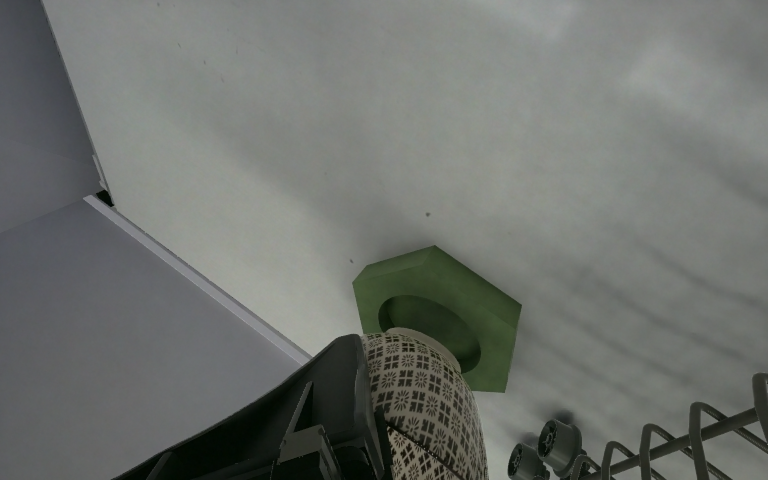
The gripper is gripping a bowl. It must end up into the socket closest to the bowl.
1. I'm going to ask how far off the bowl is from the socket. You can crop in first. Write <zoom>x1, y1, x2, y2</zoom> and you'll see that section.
<zoom>290, 230, 510, 450</zoom>
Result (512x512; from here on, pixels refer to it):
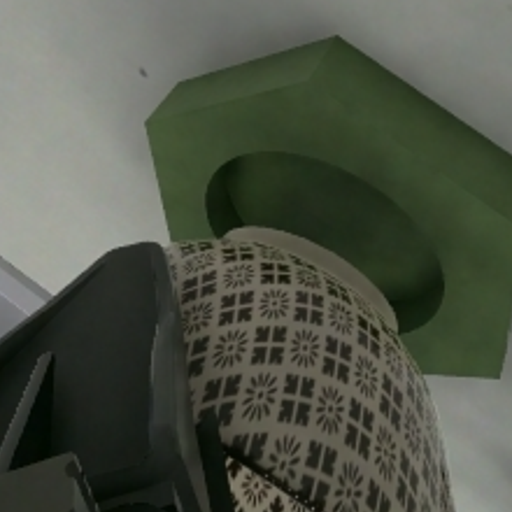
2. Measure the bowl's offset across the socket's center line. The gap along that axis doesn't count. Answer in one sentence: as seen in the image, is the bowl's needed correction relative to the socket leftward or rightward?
Its needed correction is leftward.
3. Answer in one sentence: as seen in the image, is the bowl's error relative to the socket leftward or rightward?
Its error is rightward.
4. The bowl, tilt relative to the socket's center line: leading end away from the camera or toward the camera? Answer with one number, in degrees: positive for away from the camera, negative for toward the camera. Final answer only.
-6
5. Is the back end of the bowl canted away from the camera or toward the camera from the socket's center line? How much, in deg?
Away, 6°
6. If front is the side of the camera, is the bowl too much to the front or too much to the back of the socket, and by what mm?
Too much to the front, 10.7 mm.
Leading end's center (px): [304, 288]
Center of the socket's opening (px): [316, 248]
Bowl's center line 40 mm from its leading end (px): [239, 426]
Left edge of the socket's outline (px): [206, 187]
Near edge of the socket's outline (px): [352, 174]
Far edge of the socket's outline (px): [287, 308]
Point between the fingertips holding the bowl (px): [109, 290]
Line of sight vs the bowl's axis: 64°
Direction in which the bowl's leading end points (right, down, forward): [0.47, -0.62, 0.63]
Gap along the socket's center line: 20.8 mm
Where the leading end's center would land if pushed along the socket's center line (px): [331, 233]
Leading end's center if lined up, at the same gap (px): [289, 303]
